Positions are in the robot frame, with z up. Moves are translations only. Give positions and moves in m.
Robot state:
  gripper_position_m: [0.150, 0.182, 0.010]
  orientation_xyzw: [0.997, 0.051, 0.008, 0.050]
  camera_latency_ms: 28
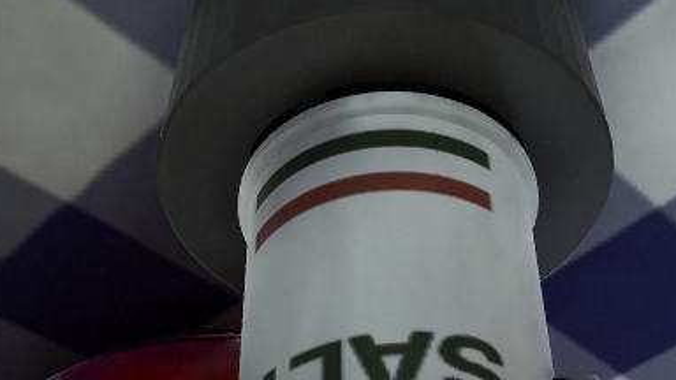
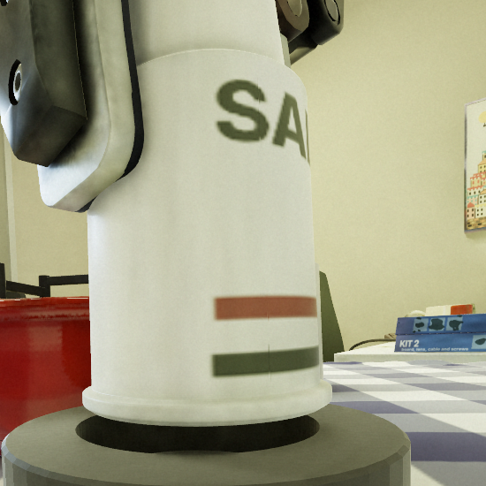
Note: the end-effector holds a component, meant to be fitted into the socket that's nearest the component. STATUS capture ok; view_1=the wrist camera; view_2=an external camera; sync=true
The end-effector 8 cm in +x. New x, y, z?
[0.230, 0.182, 0.010]
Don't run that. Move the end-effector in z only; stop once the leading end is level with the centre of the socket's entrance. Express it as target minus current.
[0.000, 0.000, -0.004]
